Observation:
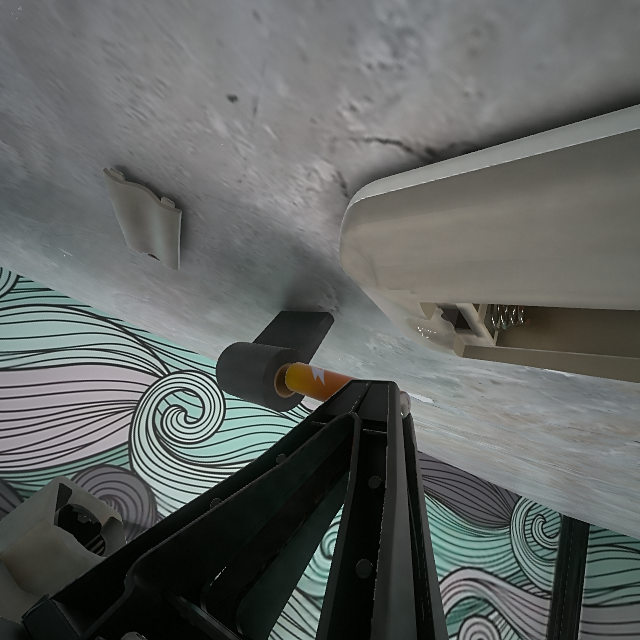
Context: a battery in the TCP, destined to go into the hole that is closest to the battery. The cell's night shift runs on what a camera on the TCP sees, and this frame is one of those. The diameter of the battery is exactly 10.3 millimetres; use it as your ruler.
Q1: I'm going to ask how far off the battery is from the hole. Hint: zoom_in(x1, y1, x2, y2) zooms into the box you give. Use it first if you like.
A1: zoom_in(230, 300, 340, 410)
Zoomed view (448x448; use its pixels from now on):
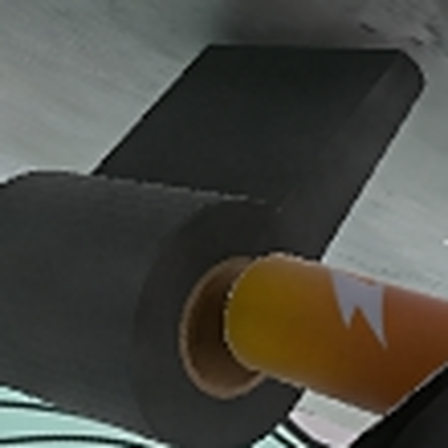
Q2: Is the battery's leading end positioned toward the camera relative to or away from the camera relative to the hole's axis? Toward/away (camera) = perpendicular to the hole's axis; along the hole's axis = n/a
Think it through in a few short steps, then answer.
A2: Leading end at [264, 310], hole at [235, 327]
Gap along the axis ≈ 6.1 mm
Pushed straight in, it lands at [219, 299]
Its miss has a component of 22.1 px toward the camera
Scale that way ≈ 8.26 px/mm
Offset = 22.1 / 8.26 = 2.7 mm
=> Toward
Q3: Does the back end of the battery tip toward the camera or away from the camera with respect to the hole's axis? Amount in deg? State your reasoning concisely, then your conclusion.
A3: Leading end at [264, 310]
20 mm back along its center line: [436, 365]
If it were straight, that would be at [435, 349]
The difference has a component of 4.9 px away from the camera
At about 8.35 px/mm, that's 4.9 / 8.35 = 0.6 mm
Its back end leans asin(0.6 / 20) = 2° that way, so its leading end points toward the camera
=> Away, 2 degrees
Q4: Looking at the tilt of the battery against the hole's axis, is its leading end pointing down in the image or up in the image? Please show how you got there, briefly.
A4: Leading end at [264, 310]
20 mm back along its center line: [436, 365]
If it were straight, that would be at [435, 349]
The difference has a component of 15.4 px down in the image
At about 13.11 px/mm, that's 15.4 / 13.11 = 1.2 mm
Its back end leans asin(1.2 / 20) = 3° that way, so its leading end points up in the image
=> Up
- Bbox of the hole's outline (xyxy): [186, 266, 281, 389]
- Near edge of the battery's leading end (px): [222, 299]
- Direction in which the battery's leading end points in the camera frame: [-0.72, -0.10, 0.69]
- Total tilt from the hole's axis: 4 degrees
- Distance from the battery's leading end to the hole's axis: 3.4 mm
